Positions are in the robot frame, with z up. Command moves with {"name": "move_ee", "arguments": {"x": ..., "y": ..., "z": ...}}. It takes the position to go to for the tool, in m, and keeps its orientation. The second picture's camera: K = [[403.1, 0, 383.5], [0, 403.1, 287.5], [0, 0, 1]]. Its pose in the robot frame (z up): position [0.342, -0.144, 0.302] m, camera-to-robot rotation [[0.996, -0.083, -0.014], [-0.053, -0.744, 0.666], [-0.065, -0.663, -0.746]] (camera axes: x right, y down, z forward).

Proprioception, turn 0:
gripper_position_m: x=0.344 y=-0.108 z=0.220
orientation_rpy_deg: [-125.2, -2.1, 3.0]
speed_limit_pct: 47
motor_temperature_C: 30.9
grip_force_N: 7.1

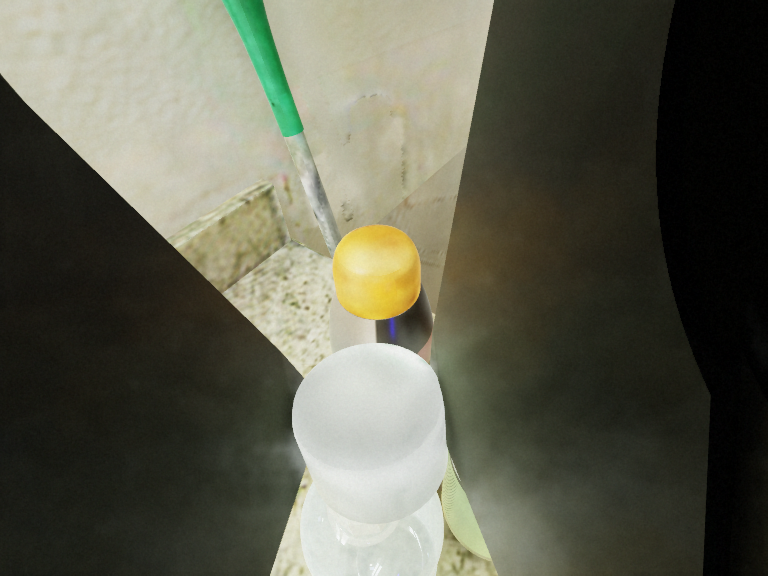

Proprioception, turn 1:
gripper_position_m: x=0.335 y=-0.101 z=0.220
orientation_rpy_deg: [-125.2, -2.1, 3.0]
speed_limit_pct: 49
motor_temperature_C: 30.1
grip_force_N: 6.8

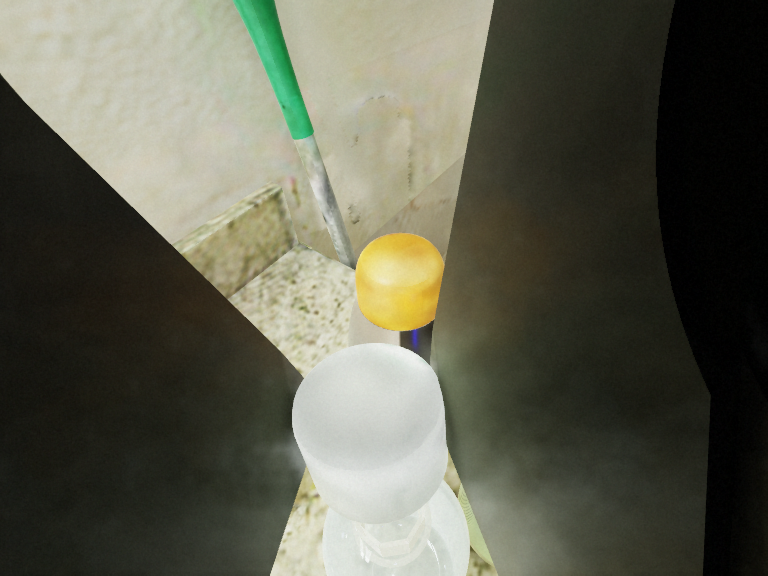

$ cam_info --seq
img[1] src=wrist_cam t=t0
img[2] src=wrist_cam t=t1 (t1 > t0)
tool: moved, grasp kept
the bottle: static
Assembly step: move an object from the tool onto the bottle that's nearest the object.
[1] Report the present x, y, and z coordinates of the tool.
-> x=0.335 y=-0.101 z=0.220
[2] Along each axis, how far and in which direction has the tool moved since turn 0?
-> x=-0.009 y=0.007 z=0.000
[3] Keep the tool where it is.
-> {"name": "move_ee", "arguments": {"x": 0.335, "y": -0.101, "z": 0.220}}
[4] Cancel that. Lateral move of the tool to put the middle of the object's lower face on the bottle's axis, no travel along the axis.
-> {"name": "move_ee", "arguments": {"x": 0.334, "y": -0.098, "z": 0.220}}
